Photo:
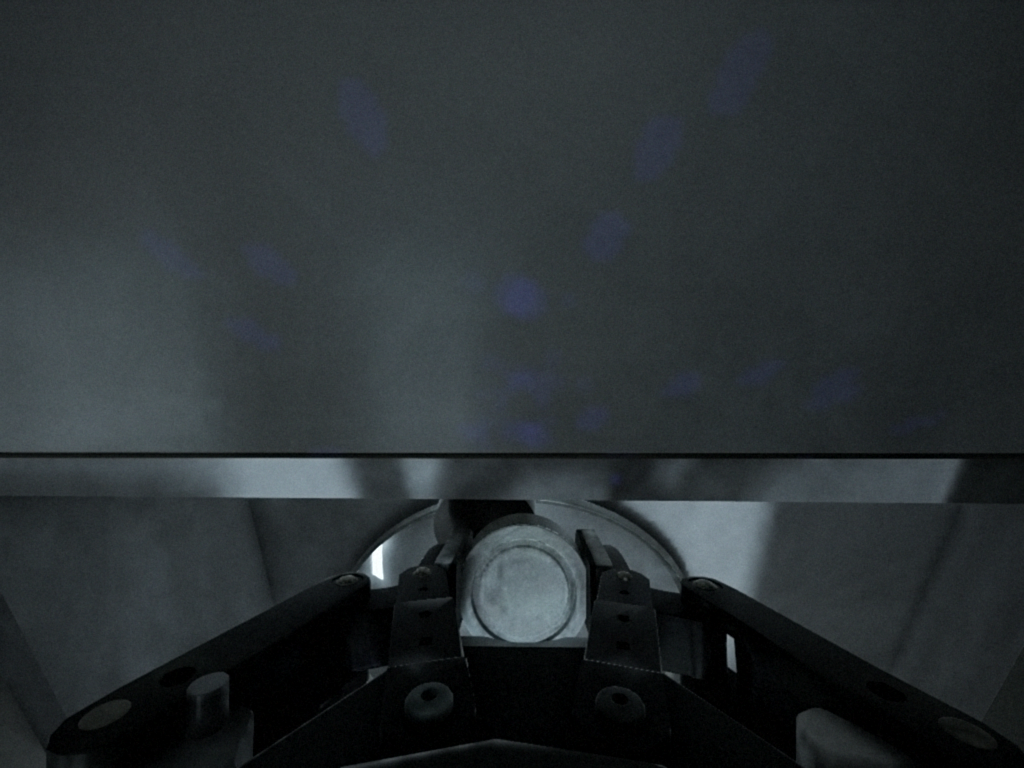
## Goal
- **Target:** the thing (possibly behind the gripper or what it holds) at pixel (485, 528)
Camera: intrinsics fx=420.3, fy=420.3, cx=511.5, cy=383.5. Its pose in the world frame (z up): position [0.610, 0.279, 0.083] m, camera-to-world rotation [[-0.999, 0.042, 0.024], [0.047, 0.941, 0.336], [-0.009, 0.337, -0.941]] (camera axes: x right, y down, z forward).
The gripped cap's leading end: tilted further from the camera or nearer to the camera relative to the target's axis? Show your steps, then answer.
If it were straight, the gripped cap would be seen about 44° from end-on
It's seen about 22° from end-on
Its rear end leans 44 - 22 = 22° nearer to the camera, so its leading end points further from the camera
=> further
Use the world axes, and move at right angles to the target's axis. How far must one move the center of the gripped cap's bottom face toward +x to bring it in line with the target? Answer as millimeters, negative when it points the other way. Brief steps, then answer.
Move to the right ≈ -14.1 mm, along [-1.00, 0.09, 0.00]
Move further from the camera ≈ 1.6 mm, along [0.09, 1.00, 0.00]
x: -14.1 × -1.0 + 1.6 × 0.09 = 14.2 mm
=> 14.2
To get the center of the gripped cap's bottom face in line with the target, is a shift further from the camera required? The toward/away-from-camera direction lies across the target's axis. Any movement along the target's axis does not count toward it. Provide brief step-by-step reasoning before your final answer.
Leading end at (523, 574), target at (485, 528)
Gap along the axis ≈ 24.2 mm
Pushed straight on, it lands at (522, 526)
Its miss has a component of 3.3 px nearer to the camera
Scale that way ≈ 2.14 px/mm
Offset = 3.3 / 2.14 = 1.5 mm
=> yes
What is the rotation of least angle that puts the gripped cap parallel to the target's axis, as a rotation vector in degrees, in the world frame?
[-22, 1, 0]
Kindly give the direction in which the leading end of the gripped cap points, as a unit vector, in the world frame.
[0.01, 0.37, -0.93]
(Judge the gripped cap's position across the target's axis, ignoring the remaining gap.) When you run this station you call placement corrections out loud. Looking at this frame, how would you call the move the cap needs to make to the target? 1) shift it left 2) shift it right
1
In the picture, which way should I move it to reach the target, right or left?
left
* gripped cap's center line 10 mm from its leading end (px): (523, 588)
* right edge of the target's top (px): (537, 530)
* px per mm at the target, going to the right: 2.6
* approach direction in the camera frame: [0.01, -0.34, 0.94]
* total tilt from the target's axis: 22°
